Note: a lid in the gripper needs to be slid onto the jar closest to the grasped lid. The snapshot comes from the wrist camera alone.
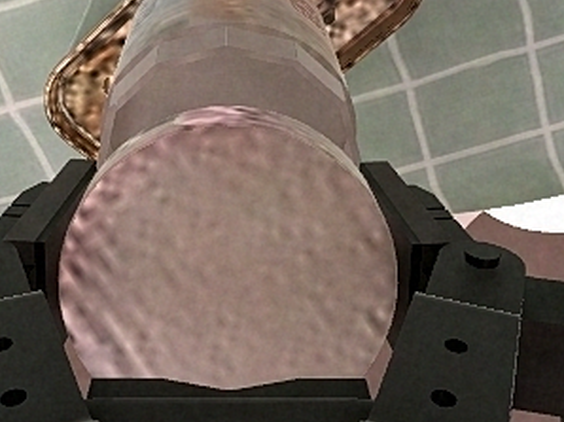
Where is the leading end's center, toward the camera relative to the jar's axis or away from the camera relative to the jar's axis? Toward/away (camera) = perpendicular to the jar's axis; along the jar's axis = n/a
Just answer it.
away

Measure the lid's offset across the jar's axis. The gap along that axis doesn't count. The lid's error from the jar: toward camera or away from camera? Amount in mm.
Away from camera, 10 mm.

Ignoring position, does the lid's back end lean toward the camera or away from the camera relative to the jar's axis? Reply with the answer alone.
toward

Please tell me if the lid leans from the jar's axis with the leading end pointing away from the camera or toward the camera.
away

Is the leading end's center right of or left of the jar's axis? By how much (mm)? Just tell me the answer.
0 mm
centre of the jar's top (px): (228, 163)
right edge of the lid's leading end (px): (385, 255)
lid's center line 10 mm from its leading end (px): (228, 286)
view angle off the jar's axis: 36°
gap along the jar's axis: 14 mm
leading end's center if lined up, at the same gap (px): (229, 213)
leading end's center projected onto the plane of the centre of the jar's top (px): (228, 205)
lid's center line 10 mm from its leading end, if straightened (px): (229, 301)
